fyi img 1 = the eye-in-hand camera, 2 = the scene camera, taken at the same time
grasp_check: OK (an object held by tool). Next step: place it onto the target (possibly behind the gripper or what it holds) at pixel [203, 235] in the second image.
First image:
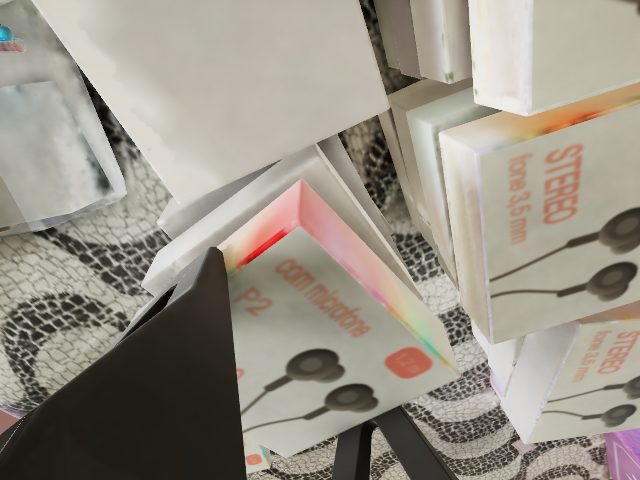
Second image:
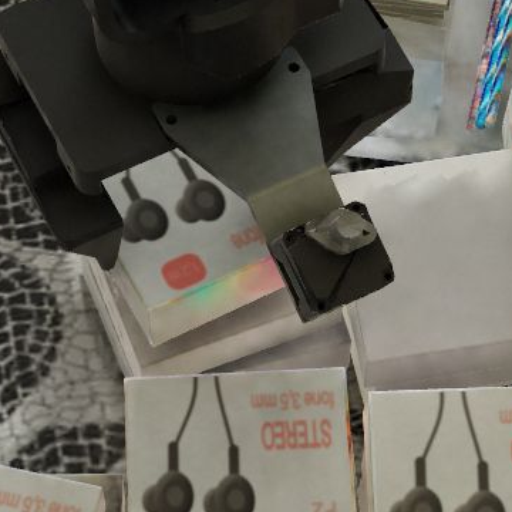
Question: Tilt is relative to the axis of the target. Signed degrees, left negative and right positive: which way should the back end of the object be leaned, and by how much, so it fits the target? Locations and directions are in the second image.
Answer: +3°
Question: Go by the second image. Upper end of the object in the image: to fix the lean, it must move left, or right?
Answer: right
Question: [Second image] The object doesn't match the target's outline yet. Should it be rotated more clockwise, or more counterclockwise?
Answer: It should be rotated more clockwise.
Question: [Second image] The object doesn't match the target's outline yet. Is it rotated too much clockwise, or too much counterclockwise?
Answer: It's rotated too much counterclockwise.
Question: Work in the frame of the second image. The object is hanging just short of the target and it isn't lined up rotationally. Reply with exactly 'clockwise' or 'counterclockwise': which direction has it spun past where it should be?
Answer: counterclockwise
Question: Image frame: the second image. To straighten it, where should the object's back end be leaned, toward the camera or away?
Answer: It should be leaned toward the camera.
